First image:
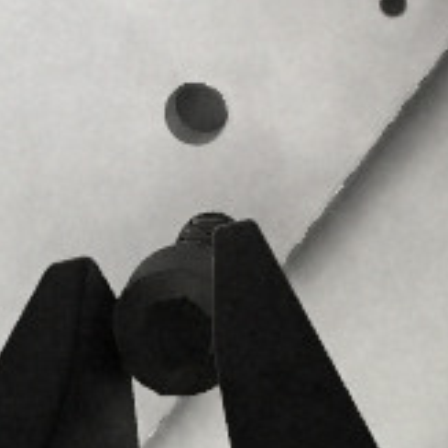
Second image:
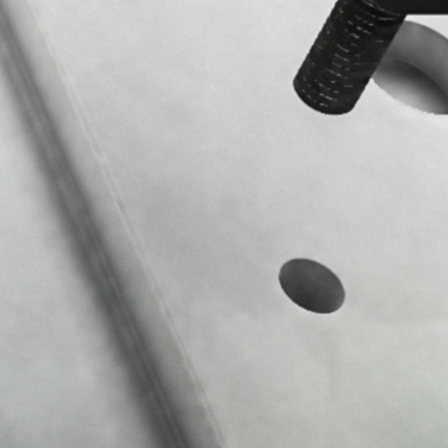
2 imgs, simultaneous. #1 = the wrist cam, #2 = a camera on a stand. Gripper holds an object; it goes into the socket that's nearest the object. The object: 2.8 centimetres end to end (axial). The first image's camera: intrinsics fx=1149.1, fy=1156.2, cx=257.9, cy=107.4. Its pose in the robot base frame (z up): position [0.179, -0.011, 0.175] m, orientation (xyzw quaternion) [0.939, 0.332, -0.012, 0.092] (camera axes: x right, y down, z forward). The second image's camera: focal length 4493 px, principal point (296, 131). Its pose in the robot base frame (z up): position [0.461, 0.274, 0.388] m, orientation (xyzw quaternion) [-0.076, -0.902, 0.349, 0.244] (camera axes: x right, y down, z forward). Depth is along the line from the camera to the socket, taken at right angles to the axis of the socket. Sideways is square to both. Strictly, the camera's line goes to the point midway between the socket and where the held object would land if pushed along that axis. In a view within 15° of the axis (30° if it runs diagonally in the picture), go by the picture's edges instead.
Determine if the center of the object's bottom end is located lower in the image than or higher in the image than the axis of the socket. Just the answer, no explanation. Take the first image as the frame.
Lower

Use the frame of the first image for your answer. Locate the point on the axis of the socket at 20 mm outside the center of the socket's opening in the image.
(174, 141)

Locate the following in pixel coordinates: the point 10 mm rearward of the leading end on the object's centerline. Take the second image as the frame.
(355, 36)

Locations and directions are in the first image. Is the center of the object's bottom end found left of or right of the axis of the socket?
Right

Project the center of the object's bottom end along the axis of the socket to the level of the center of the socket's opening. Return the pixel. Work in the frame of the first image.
(239, 182)

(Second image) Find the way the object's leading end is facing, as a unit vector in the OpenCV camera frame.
[-0.38, 0.67, 0.64]

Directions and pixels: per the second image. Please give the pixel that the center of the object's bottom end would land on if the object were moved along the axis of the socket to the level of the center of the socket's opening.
(226, 260)

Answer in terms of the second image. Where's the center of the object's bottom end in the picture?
(323, 93)

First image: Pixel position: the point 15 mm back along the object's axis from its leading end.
(196, 286)

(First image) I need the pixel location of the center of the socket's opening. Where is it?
(196, 113)

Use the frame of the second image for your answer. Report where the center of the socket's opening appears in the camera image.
(312, 285)

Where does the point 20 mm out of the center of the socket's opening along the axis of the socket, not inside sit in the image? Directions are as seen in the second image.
(375, 181)

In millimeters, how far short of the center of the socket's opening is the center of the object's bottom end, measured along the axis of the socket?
31.3 mm

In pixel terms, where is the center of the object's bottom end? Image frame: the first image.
(213, 244)
